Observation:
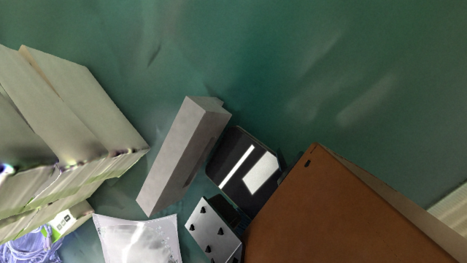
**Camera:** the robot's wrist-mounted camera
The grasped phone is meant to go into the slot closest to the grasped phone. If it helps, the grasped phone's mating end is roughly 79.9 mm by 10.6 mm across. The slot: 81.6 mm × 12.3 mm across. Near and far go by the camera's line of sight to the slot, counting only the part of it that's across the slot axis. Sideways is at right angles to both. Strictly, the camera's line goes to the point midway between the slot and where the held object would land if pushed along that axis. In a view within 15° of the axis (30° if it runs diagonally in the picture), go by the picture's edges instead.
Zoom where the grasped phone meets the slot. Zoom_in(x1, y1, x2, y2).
zoom_in(140, 90, 290, 240)
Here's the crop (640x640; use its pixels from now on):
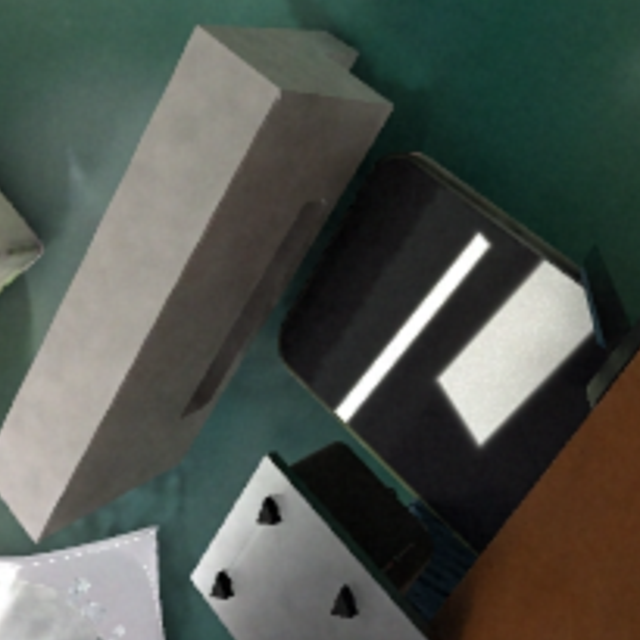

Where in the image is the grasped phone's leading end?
(332, 247)

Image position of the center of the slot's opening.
(251, 312)

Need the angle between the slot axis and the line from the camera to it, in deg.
68.0 deg

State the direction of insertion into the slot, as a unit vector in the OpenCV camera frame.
[-0.74, -0.58, 0.35]

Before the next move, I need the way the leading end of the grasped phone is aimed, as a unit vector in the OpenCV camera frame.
[-0.73, -0.56, 0.40]

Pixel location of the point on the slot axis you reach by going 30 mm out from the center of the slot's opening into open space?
(324, 382)

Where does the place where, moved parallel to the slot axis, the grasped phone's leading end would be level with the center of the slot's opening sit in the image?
(326, 241)

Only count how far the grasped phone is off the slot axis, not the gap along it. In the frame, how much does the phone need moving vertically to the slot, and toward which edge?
30.3 mm, toward the bottom edge

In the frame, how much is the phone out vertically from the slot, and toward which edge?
30.3 mm, toward the top edge

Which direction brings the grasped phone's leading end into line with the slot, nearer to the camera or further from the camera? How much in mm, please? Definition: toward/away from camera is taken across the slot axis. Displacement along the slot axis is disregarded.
Hard to tell from this view: somewhere between 8.0 mm nearer and 2.0 mm further. I'd look again from closer, or from another side.

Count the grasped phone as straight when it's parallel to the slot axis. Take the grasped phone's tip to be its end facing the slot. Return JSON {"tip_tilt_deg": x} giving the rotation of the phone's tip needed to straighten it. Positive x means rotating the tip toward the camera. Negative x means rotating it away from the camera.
{"tip_tilt_deg": 3.1}

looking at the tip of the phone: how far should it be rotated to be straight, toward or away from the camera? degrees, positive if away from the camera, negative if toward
-3.1°

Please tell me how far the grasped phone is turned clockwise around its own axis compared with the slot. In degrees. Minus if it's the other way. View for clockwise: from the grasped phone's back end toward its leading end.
0.7
